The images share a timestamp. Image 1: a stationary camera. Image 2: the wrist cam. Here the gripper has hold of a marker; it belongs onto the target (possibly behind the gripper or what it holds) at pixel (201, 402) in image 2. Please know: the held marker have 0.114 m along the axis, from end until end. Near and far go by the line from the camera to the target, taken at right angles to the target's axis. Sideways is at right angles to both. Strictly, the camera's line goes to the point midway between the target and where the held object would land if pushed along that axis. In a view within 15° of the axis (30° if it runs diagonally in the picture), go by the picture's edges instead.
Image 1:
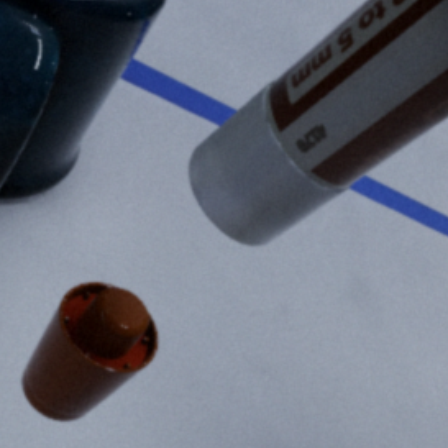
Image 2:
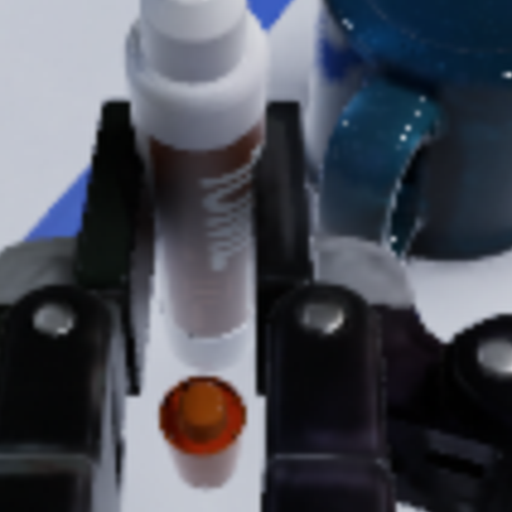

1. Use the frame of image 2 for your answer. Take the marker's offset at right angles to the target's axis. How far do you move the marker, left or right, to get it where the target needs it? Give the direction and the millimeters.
3 mm left
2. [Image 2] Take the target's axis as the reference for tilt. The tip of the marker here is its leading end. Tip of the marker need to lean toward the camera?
Yes
